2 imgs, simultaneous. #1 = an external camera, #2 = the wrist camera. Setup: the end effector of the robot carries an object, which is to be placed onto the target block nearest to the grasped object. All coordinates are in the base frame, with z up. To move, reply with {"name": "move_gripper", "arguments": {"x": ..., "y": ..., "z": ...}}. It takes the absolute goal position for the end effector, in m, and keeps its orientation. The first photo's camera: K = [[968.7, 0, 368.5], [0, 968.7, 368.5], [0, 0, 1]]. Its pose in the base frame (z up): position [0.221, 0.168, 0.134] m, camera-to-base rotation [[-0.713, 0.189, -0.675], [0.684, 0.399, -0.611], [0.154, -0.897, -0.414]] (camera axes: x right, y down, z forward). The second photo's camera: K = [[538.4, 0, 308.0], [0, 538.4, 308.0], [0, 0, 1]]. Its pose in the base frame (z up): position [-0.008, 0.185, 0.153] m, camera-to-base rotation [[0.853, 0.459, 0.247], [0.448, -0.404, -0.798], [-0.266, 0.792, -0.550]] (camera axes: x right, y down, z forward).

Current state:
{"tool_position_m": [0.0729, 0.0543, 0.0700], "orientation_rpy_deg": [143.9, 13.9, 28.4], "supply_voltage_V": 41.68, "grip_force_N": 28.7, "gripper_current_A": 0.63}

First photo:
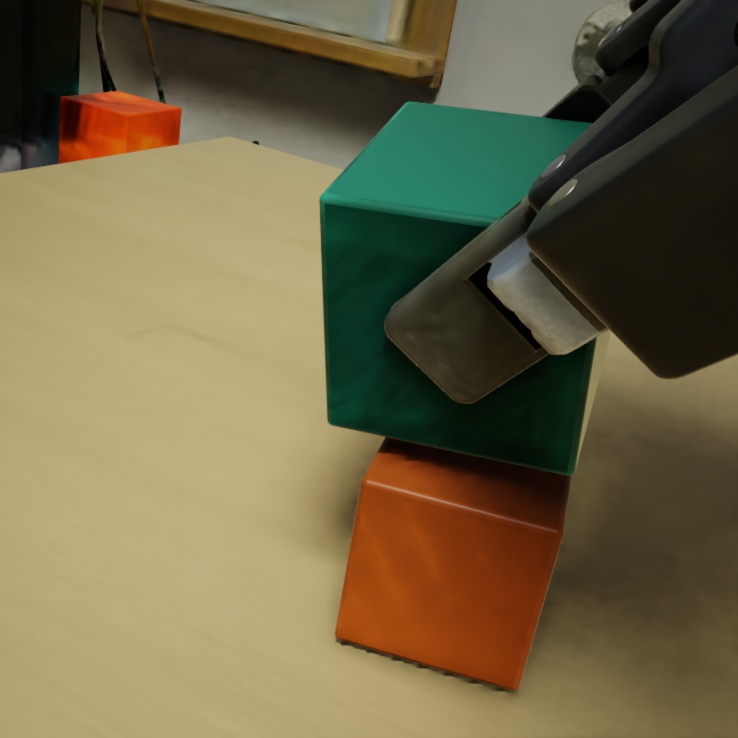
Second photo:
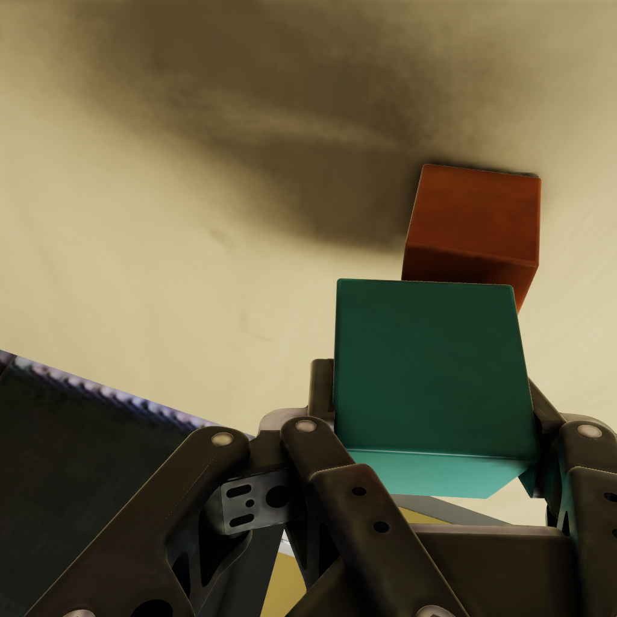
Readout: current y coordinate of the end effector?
0.0543
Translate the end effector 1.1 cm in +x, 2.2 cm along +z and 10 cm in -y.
{"name": "move_gripper", "arguments": {"x": 0.0839, "y": -0.0457, "z": 0.0920}}
